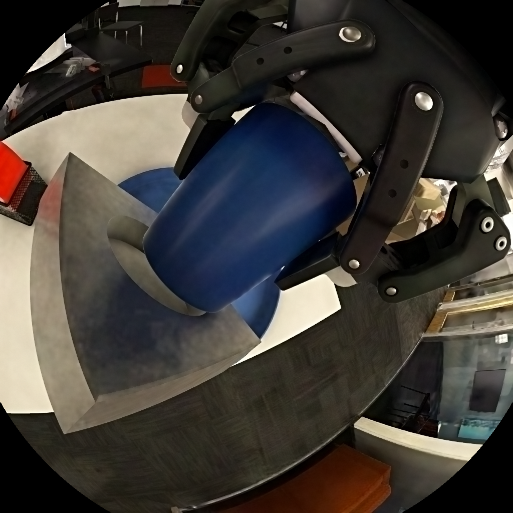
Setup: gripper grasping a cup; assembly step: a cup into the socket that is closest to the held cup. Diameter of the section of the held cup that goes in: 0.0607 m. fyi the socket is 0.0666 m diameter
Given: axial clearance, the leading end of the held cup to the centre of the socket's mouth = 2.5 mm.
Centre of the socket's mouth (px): [161, 261]
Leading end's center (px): [184, 270]
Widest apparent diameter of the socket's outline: 133 px
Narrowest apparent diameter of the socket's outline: 52 px
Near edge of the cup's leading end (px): [169, 291]
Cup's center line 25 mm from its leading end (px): [216, 238]
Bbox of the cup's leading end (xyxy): [141, 232, 221, 314]
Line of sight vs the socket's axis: 68.8 deg
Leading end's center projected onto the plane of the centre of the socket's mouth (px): [181, 273]

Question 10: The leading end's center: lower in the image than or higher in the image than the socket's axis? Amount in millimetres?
11.7 mm lower

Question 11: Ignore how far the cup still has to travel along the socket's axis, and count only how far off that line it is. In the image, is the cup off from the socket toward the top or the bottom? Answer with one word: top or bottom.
bottom

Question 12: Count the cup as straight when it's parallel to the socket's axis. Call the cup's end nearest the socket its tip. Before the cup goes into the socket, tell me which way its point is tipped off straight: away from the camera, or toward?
Away

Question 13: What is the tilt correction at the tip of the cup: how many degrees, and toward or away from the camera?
3.2° toward the camera

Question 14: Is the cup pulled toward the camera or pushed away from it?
pushed

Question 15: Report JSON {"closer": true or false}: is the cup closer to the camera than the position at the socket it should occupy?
{"closer": false}
